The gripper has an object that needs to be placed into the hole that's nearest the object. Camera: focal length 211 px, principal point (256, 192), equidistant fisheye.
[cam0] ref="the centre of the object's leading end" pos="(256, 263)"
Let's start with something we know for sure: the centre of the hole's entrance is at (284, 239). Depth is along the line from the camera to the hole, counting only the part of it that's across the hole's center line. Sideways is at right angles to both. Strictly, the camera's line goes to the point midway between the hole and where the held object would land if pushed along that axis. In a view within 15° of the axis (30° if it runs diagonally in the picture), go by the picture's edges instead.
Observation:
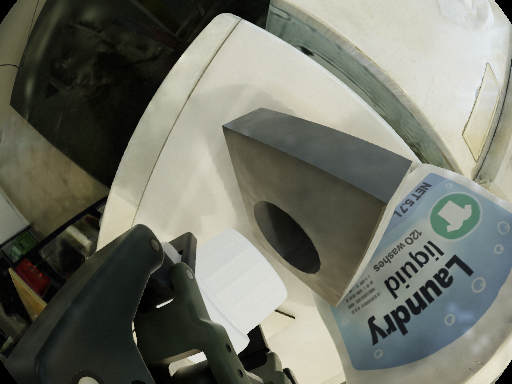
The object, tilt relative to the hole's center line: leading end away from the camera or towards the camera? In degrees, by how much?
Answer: towards, 1°
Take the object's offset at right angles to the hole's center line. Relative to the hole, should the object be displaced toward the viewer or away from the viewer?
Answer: Toward the viewer
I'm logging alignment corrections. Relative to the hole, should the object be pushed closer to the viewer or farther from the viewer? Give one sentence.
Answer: It should be pushed closer to the viewer.
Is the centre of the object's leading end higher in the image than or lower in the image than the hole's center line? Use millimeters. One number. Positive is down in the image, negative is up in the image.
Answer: 0.2
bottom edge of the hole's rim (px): (314, 273)
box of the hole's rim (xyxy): [253, 200, 320, 273]
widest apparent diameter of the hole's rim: 93 px
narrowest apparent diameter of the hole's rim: 35 px
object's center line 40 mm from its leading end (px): (206, 302)
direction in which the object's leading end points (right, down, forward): [0.75, -0.53, 0.38]
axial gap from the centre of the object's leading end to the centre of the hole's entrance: 22.6 mm
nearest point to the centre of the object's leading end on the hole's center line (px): (257, 262)
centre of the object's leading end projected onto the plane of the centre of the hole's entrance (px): (282, 241)
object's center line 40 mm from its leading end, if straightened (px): (206, 302)
